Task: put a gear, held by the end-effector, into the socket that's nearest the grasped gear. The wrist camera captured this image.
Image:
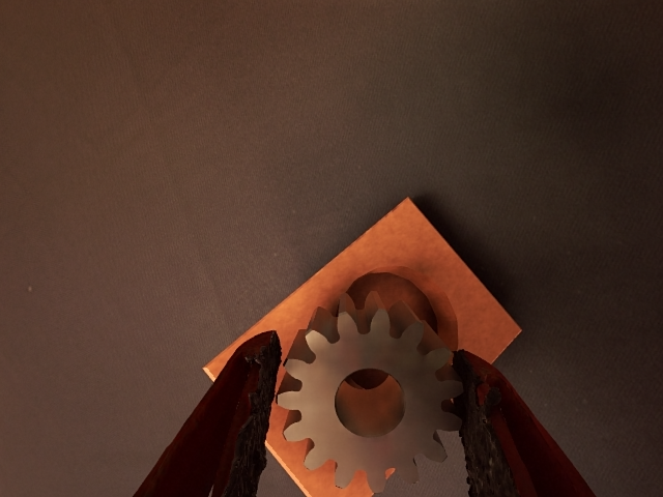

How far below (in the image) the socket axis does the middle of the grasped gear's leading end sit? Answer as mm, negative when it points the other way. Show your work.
Leading end at [364, 363], socket at [397, 330]
Gap along the axis ≈ 11.4 mm
Pushed straight in, it lands at [354, 360]
Its miss has a component of 35.0 px down in the image
Scale that way ≈ 3.18 px/mm
Offset = 35.0 / 3.18 = 11.0 mm
=> 11.0
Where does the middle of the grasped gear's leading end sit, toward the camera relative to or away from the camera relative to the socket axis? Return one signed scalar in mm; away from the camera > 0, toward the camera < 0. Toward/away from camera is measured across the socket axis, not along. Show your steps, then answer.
Leading end at [364, 363], socket at [397, 330]
Gap along the axis ≈ 11.4 mm
Pushed straight in, it lands at [354, 360]
Its miss has a component of 39.9 px toward the camera
Scale that way ≈ 2.99 px/mm
Offset = 39.9 / 2.99 = 13.3 mm
=> -13.3
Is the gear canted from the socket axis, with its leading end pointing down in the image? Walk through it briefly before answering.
Leading end at [364, 363]
20 mm back along its center line: [368, 393]
If it were straight, that would be at [387, 370]
The difference has a component of 25.3 px down in the image
At about 4.42 px/mm, that's 25.3 / 4.42 = 5.7 mm
Its rear end leans asin(5.7 / 20) = 17° that way, so its leading end points up in the image
=> no
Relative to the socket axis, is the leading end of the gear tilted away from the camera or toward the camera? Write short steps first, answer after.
Leading end at [364, 363]
20 mm back along its center line: [368, 393]
If it were straight, that would be at [387, 370]
The difference has a component of 14.6 px toward the camera
At about 4.06 px/mm, that's 14.6 / 4.06 = 3.6 mm
Its rear end leans asin(3.6 / 20) = 10° that way, so its leading end points away from the camera
=> away
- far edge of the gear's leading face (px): [437, 377]
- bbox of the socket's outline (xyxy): [333, 266, 457, 399]
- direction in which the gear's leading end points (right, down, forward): [0.04, -0.06, 1.00]
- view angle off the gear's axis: 20°
